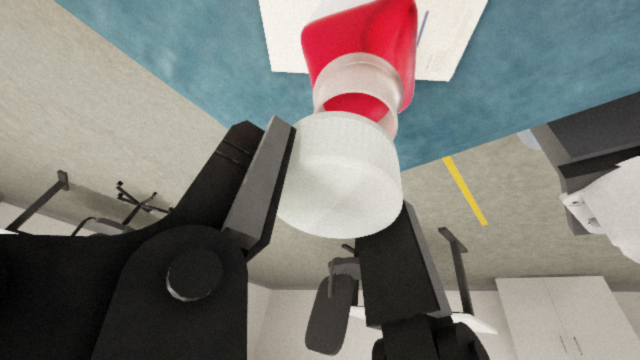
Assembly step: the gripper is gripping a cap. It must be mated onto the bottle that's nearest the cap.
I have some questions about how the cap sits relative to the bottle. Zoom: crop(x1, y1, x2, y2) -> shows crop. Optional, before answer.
crop(230, 50, 440, 260)
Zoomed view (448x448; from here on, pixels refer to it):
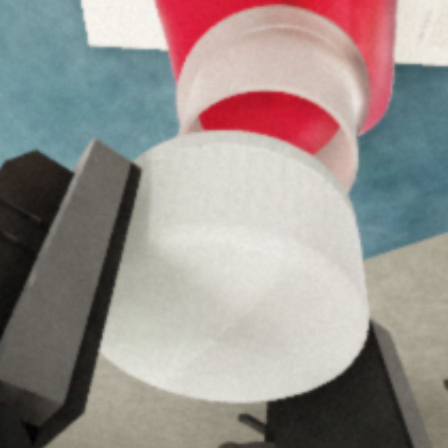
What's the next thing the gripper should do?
Tilt the cap's back end 2° left and 4° away from the camera, pivoting on its leading end. Shift the cap 4.4 mm right. Then guide it straight on.
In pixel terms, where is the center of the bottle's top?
(262, 170)
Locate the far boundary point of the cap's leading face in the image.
(218, 314)
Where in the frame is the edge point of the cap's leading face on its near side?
(238, 129)
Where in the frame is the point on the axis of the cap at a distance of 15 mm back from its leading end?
(218, 314)
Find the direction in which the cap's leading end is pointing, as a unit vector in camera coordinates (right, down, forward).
[0.13, -0.75, 0.64]
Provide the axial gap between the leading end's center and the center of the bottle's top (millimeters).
18.6 mm
